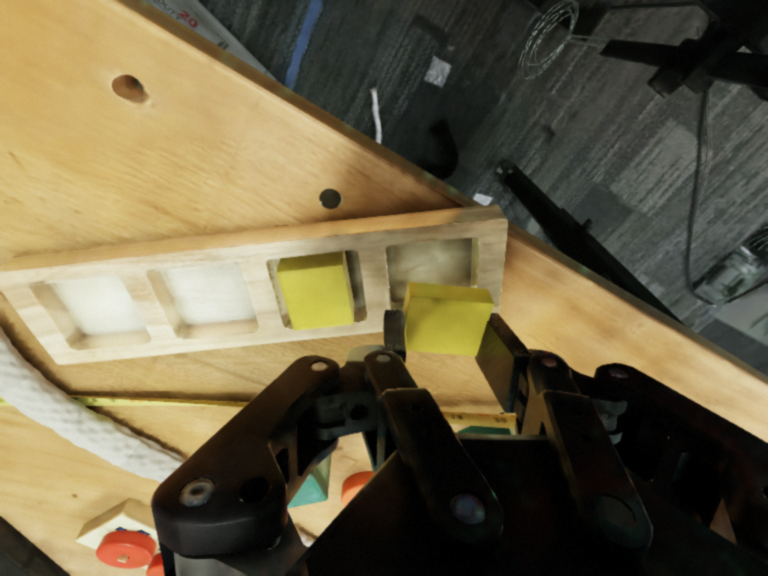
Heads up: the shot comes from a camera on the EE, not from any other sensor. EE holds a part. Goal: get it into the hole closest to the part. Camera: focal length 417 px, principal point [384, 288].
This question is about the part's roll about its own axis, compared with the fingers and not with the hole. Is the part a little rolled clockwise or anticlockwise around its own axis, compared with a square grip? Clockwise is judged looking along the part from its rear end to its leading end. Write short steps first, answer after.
Across its leading end, its midline runs from [402, 308] to [480, 315]
Square in the fingers, that would run from [401, 310] to [480, 313]
So it's rolled about 4° clockwise
Answer: clockwise
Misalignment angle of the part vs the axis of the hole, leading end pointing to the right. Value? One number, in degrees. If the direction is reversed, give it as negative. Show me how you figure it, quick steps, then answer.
Leading end at [441, 312]
10 mm back along its center line: [445, 327]
If it were straight, that would be at [445, 327]
The difference has a component of 0.5 px to the left
At about 2.63 px/mm, that's 0.5 / 2.63 = 0.2 mm
Its rear end leans asin(0.2 / 10) = 1° that way, so its leading end points to the right
Answer: 1
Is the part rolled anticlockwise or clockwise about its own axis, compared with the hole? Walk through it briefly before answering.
Across its leading end, its midline runs from [402, 308] to [480, 315]
Matched to the hole, that would run from [401, 315] to [481, 308]
So it's rolled about 12° clockwise
Answer: clockwise
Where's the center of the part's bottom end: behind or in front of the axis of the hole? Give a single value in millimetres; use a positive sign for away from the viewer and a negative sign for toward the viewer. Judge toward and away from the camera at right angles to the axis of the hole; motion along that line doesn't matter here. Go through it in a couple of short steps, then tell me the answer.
Leading end at [441, 312], hole at [432, 279]
Gap along the axis ≈ 20.6 mm
Pushed straight in, it lands at [434, 283]
Its miss has a component of 4.4 px away from the viewer
Scale that way ≈ 1.87 px/mm
Offset = 4.4 / 1.87 = 2.4 mm
Answer: 2.4
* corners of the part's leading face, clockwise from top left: [406, 280], [488, 288], [473, 340], [397, 334]
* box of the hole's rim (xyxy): [384, 236, 479, 318]
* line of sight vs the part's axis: 36°
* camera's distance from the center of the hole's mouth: 18.5 cm
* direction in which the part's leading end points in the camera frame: [-0.02, -0.53, 0.85]
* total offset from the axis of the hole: 2.4 mm
